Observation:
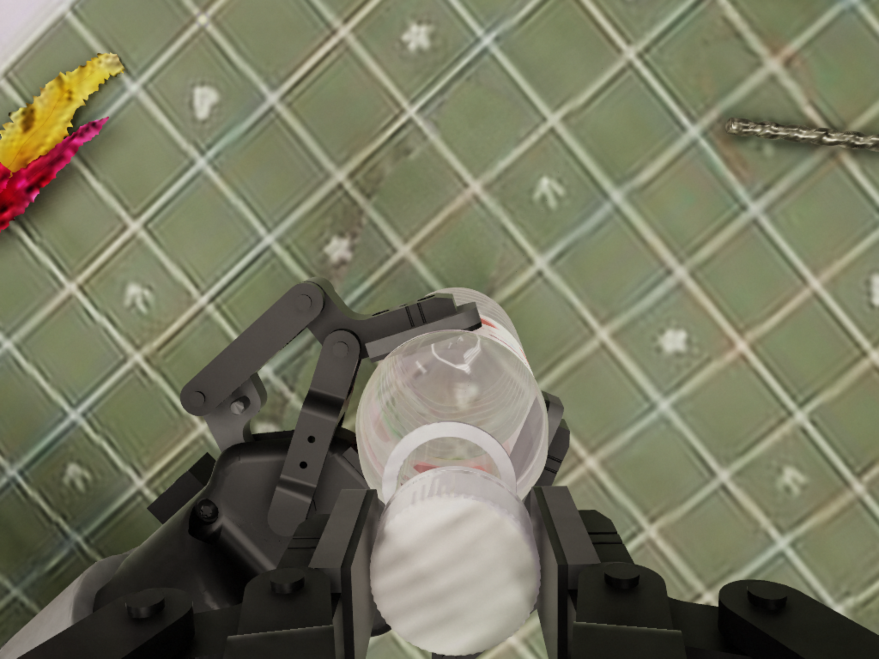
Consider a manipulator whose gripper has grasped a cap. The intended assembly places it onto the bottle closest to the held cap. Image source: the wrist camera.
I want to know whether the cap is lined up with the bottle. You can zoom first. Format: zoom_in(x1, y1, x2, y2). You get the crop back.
zoom_in(300, 359, 600, 659)
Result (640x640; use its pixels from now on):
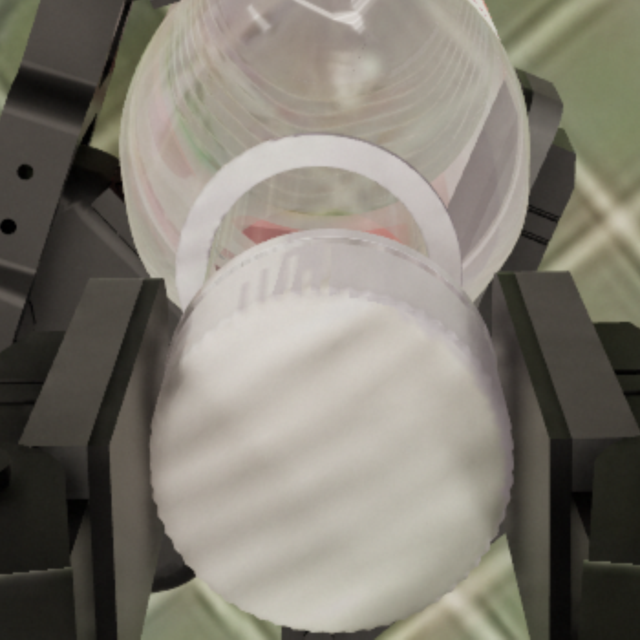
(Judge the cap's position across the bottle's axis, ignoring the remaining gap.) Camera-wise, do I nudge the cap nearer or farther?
farther
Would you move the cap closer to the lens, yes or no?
No
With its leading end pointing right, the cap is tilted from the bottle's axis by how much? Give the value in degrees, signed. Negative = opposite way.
0
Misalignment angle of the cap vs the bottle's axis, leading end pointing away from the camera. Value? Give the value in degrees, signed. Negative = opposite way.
0
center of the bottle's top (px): (318, 274)
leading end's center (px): (331, 388)
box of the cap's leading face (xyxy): [165, 228, 498, 544]
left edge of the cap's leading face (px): (164, 382)
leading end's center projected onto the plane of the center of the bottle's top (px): (334, 254)
